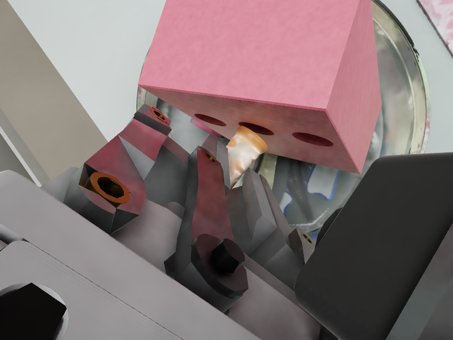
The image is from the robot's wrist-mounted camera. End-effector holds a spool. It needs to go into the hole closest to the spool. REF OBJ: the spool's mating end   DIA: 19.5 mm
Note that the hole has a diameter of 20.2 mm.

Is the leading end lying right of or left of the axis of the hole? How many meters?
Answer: 0.000 m
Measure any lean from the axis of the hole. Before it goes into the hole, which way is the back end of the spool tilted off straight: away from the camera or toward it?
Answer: The back end is tilted 4° toward the camera.
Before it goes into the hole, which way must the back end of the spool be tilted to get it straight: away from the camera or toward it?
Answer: The back end must be tilted 4° away from the camera.
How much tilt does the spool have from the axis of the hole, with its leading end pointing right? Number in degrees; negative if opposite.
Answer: 21
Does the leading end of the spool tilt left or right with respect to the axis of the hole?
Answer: Right
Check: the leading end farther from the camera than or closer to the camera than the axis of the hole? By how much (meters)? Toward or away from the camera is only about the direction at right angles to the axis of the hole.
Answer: Hard to tell from this view: probably between 0.009 m closer and 0.002 m farther. A closer look or another angle would help.
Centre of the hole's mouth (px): (256, 128)
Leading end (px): (253, 137)
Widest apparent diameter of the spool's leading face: 36 px
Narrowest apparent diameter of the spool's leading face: 8 px
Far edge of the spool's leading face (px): (252, 140)
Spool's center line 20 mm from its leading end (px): (230, 165)
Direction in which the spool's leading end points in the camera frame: [0.63, -0.77, 0.08]
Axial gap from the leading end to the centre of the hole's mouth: 0.005 m
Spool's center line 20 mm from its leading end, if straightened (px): (242, 172)
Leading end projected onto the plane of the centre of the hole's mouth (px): (256, 129)
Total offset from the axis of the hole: 0.000 m
